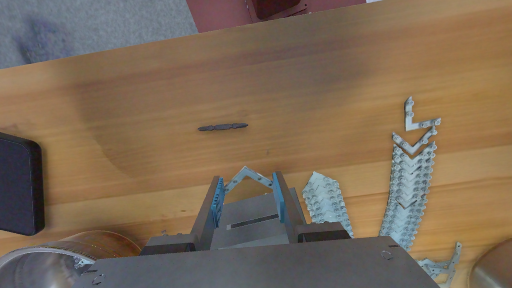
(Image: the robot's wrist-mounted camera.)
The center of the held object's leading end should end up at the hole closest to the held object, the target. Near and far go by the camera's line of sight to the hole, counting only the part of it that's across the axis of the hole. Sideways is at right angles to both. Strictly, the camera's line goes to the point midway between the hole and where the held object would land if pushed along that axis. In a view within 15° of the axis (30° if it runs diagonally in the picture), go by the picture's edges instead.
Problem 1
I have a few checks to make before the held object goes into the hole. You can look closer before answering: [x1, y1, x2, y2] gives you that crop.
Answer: [220, 150, 320, 250]
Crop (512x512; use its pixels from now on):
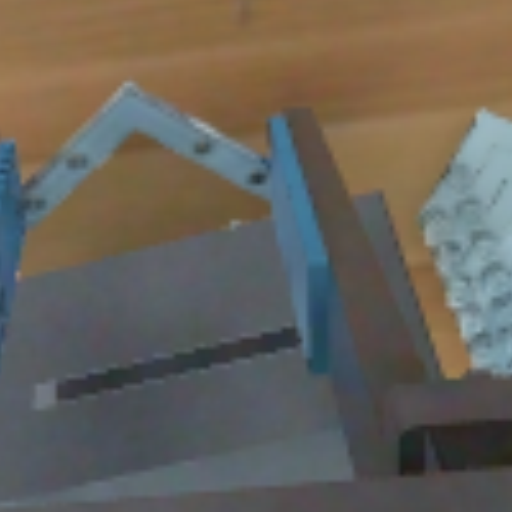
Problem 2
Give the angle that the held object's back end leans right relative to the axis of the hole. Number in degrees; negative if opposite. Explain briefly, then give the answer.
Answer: Leading end at (150, 213)
30 mm back along its center line: (131, 104)
If it were straight, that would be at (104, 114)
The difference has a component of 28.9 px right
At about 5.5 px/mm, that's 28.9 / 5.5 = 5.3 mm
Its back end leans asin(5.3 / 30) = 10° that way, so its leading end points left
Answer: 10
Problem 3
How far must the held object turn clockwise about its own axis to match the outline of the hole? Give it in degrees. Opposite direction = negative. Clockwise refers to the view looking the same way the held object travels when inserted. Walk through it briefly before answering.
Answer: Across its leading end, its midline runs from (26, 228) to (275, 199)
Matched to the hole, that would run from (25, 230) to (275, 197)
So it's rolled about 1° clockwise
Answer: -1
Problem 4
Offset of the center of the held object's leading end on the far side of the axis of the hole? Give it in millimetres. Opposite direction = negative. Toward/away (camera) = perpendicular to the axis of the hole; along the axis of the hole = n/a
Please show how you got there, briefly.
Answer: Leading end at (150, 213), hole at (184, 362)
Gap along the axis ≈ 19.9 mm
Pushed straight in, it lands at (176, 269)
Its miss has a component of 84.9 px to the far side
Scale that way ≈ 4.21 px/mm
Offset = 84.9 / 4.21 = 20.2 mm
Answer: 20.2
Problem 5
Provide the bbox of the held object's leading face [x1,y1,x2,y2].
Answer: [25, 195, 276, 232]
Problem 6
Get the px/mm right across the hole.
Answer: 5.2
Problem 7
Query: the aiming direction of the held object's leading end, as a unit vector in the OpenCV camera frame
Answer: [0.10, 0.82, 0.56]
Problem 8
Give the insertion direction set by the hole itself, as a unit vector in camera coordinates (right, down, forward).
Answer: [0.26, 0.76, 0.59]
